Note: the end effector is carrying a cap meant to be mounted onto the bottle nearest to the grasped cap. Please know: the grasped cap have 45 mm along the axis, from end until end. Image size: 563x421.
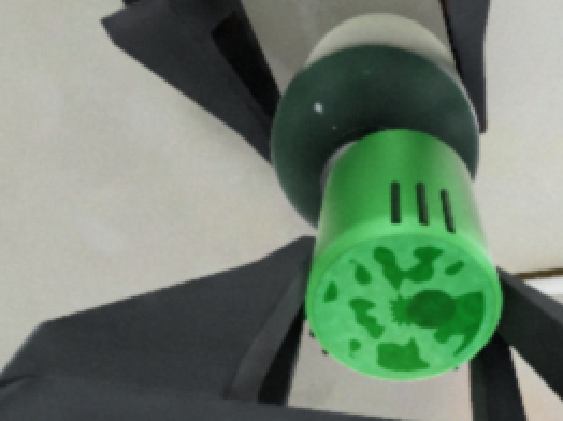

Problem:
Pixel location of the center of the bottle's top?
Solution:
[372, 189]

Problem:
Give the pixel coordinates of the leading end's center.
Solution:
[399, 199]

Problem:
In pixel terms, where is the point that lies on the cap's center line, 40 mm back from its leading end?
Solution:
[403, 296]

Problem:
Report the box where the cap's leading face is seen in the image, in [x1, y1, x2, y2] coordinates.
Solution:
[324, 128, 472, 261]

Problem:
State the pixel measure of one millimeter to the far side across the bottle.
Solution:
3.8

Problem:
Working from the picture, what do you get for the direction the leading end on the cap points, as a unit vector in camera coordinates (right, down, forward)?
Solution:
[-0.03, -0.57, 0.82]

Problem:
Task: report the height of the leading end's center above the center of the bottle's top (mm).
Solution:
2.6 mm

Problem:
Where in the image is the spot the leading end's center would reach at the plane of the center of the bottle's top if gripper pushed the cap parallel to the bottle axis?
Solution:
[399, 195]

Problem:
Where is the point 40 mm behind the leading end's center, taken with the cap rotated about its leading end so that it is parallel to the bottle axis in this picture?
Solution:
[399, 280]

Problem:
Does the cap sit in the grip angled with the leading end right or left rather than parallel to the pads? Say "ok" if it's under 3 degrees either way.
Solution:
ok

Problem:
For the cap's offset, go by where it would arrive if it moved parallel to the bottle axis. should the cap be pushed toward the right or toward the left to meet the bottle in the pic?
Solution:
toward the left

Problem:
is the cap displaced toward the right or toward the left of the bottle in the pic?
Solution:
toward the right

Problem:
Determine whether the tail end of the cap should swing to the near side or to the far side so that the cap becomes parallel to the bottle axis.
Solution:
Near side

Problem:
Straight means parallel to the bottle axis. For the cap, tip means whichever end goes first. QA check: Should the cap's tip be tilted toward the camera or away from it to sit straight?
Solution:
The tip should be tilted 5° away from the camera.

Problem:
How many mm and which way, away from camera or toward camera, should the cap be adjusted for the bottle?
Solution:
1.3 mm toward the camera.

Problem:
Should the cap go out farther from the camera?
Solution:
No
